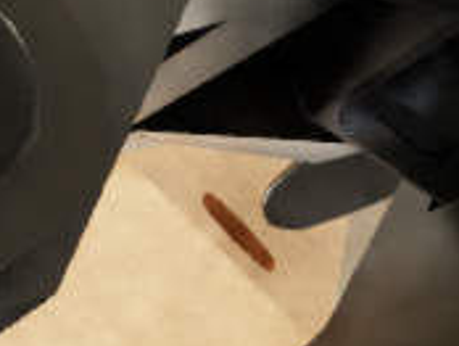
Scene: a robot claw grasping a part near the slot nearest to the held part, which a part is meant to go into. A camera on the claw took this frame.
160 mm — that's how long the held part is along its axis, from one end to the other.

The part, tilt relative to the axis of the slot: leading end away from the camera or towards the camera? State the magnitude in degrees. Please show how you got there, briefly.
If it were straight, the part would be seen about 62° from end-on
It's seen about 57° from end-on
Its rear end leans 62 - 57 = 5° towards the camera, so its leading end points away from the camera
Answer: Away, 5°
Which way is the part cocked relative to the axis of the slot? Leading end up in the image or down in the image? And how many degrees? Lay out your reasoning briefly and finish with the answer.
Leading end at (269, 217)
10 mm back along its center line: (322, 185)
If it were straight, that would be at (324, 182)
The difference has a component of 1.5 px down in the image
At about 7.25 px/mm, that's 1.5 / 7.25 = 0.2 mm
Its rear end leans asin(0.2 / 10) = 1° that way, so its leading end points up in the image
Answer: Up, 1°
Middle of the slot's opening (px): (239, 232)
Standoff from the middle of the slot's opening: 5.0 mm
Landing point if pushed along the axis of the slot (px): (241, 235)
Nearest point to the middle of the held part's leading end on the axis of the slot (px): (267, 215)
